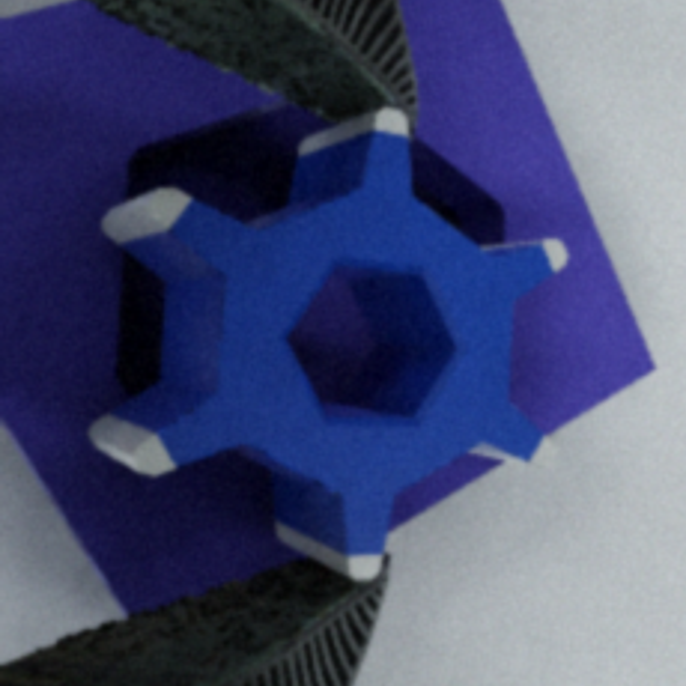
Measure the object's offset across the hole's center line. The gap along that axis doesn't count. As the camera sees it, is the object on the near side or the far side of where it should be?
the near side
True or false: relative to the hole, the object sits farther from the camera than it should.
False
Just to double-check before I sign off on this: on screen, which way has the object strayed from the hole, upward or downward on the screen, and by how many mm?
Downward, 9.2 mm
